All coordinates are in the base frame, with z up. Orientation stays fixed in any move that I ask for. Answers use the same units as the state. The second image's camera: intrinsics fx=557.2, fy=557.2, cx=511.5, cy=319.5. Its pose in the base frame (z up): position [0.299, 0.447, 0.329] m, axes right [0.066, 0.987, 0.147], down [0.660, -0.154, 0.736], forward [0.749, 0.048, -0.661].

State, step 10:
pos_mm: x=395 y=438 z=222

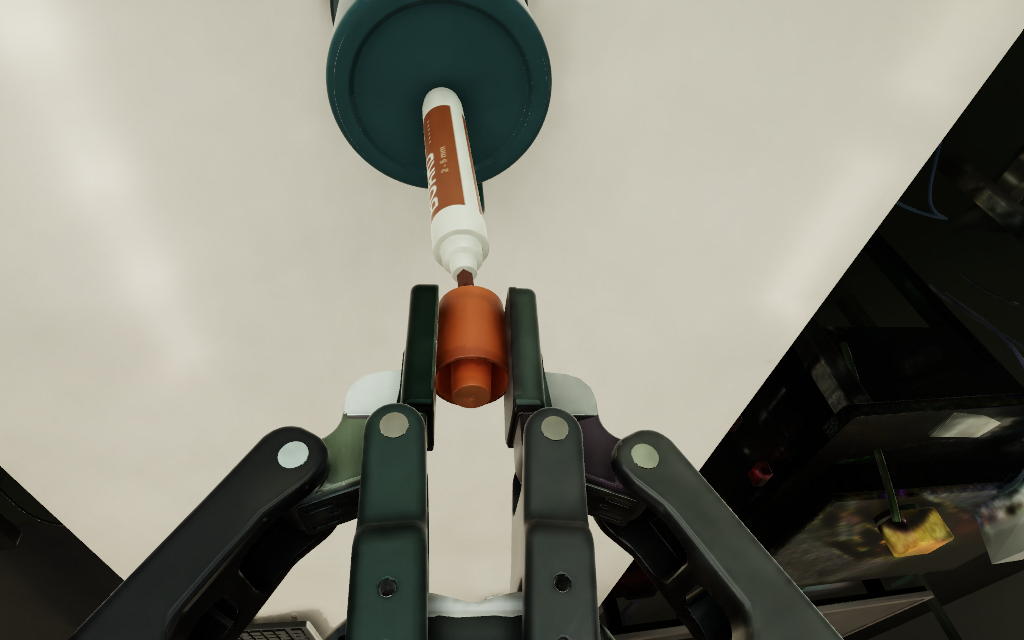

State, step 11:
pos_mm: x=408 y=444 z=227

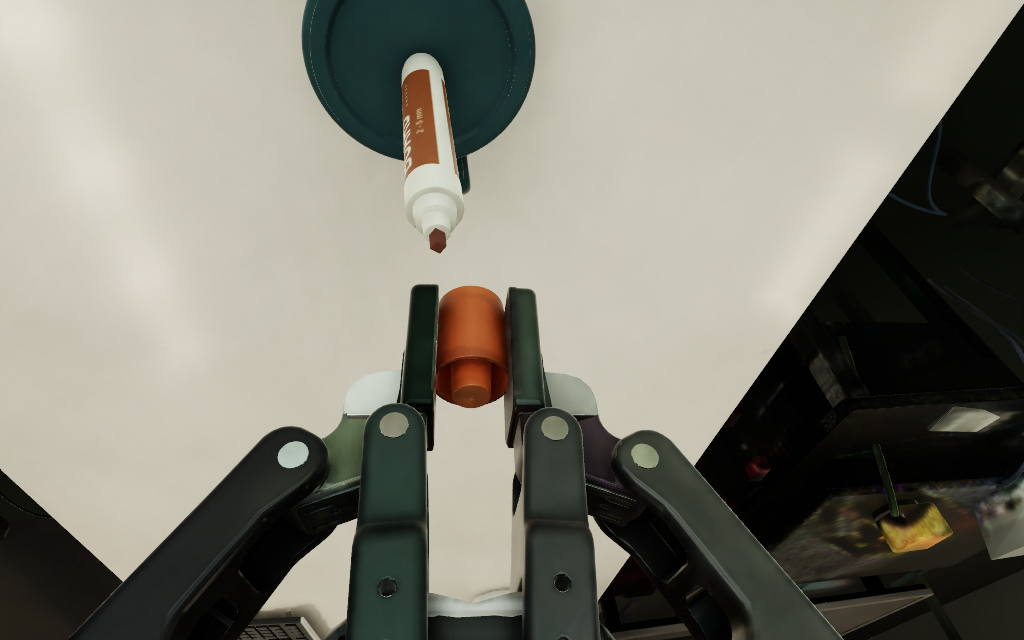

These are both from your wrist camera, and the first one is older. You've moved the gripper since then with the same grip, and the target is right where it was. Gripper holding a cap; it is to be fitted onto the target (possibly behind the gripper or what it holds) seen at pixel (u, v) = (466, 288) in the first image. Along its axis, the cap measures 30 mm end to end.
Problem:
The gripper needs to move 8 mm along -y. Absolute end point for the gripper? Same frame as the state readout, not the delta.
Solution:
x=408 y=436 z=227

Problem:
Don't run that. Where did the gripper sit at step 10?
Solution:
x=395 y=438 z=222
